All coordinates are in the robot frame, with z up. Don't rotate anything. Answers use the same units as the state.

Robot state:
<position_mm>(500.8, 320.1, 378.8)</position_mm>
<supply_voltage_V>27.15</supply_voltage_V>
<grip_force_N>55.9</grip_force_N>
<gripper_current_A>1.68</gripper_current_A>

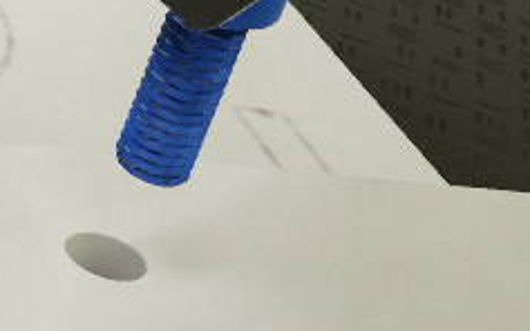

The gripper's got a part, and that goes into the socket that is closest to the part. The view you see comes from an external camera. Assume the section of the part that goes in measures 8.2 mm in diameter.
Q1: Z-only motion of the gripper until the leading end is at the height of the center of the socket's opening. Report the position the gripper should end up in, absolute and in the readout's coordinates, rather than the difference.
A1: (500.8, 320.1, 366.2)

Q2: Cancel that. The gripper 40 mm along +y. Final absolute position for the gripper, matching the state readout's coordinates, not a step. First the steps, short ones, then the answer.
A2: Now at (500.8, 320.1, 378.8)
Move by (0.0, 40.0, 0.0)
x: 500.8 + 0.0 = 500.8
y: 320.1 + 40.0 = 360.1
z: 378.8 + 0.0 = 378.8
Answer: (500.8, 360.1, 378.8)
